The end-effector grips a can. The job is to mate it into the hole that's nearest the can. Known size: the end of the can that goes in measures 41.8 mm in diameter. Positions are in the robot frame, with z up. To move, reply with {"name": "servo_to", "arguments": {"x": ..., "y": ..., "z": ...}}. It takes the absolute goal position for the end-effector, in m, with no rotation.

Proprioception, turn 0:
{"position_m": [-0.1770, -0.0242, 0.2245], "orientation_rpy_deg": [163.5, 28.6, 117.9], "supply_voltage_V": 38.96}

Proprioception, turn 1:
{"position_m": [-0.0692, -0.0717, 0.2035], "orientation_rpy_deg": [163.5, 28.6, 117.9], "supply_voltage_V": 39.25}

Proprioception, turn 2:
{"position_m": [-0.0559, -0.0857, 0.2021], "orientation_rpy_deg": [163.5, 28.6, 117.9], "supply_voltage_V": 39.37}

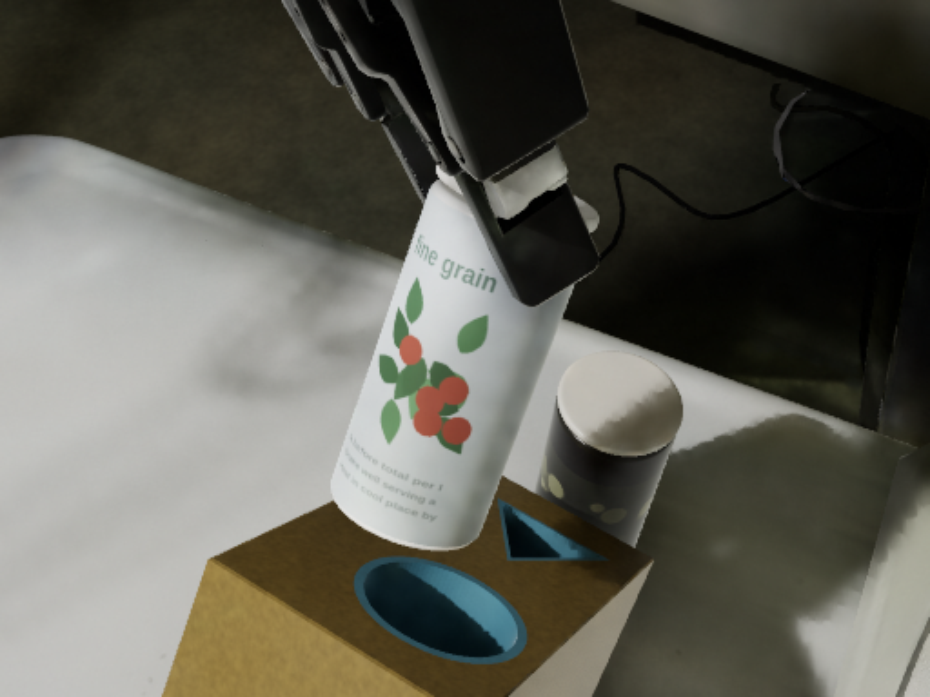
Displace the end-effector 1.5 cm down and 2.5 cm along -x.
{"name": "servo_to", "arguments": {"x": -0.0809, "y": -0.0857, "z": 0.1871}}
